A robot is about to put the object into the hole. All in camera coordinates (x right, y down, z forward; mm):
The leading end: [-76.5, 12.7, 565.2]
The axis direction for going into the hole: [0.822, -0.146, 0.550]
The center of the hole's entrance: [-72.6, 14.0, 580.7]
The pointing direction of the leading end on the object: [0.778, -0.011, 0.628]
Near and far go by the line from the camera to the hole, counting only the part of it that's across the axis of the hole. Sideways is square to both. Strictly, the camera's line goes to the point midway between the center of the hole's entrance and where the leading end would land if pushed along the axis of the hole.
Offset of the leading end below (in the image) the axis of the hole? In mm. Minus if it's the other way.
-2.0
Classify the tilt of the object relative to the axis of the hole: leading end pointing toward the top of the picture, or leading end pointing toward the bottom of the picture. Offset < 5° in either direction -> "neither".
down
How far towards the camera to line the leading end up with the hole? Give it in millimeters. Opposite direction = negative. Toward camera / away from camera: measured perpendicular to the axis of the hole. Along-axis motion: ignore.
-11.0
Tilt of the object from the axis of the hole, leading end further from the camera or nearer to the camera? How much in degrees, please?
further, 6°
